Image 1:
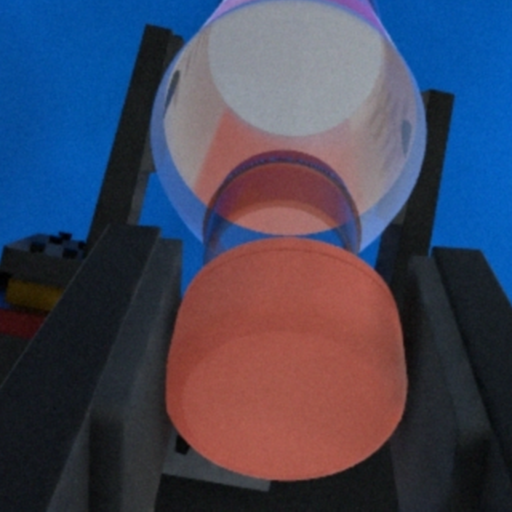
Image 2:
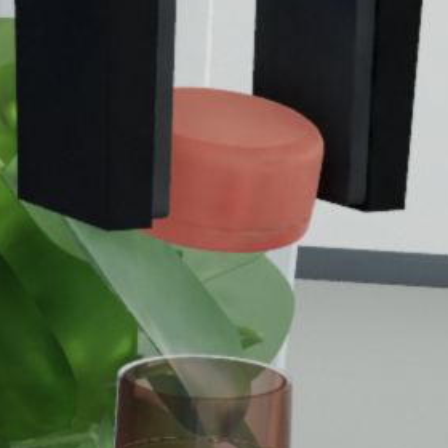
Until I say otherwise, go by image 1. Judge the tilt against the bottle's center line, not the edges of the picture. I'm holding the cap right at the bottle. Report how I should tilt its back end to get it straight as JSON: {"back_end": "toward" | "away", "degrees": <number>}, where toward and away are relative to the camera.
{"back_end": "toward", "degrees": 11}
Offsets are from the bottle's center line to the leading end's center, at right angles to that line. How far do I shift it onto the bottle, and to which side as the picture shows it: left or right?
1.8 mm to the left
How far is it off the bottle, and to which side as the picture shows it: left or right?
1.8 mm to the right
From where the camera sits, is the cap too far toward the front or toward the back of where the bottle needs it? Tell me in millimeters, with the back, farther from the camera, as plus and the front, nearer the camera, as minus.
-4.4 mm
